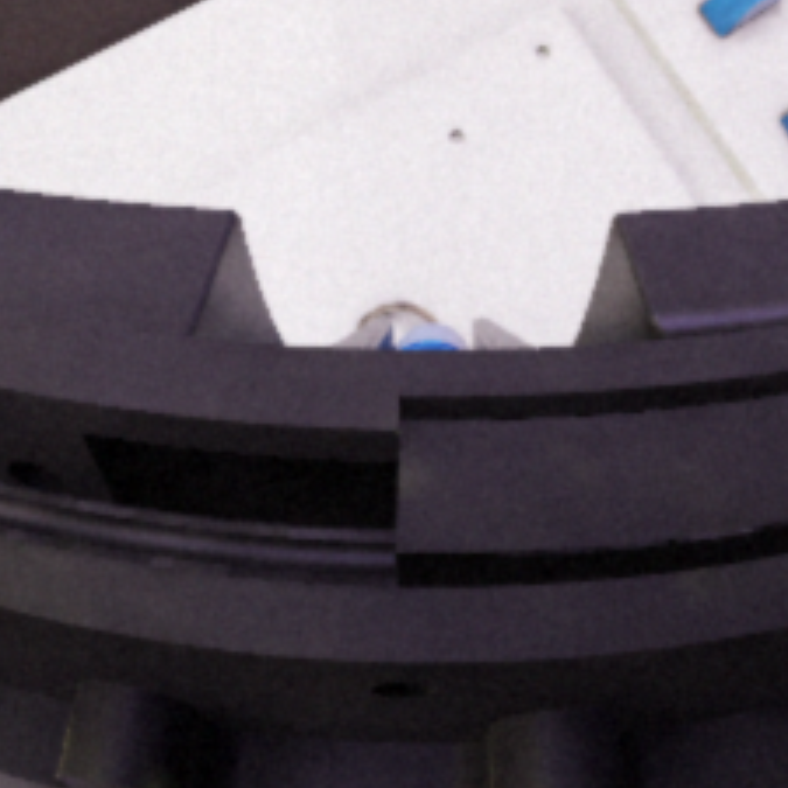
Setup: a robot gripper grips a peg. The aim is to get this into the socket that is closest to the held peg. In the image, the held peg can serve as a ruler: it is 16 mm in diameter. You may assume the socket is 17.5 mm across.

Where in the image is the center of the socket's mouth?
(398, 348)

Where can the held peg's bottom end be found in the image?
(432, 359)

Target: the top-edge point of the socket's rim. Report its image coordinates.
(399, 310)

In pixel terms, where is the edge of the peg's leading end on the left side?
(393, 359)

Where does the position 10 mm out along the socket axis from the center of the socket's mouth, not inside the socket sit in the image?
(396, 348)

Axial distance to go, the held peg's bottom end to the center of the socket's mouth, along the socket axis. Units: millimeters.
Unclear from nearly end-on: about 12 to 34 mm. A side view would settle it.

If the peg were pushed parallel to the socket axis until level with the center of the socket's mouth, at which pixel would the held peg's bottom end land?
(432, 358)

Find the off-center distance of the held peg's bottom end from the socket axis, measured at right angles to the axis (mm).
8.0
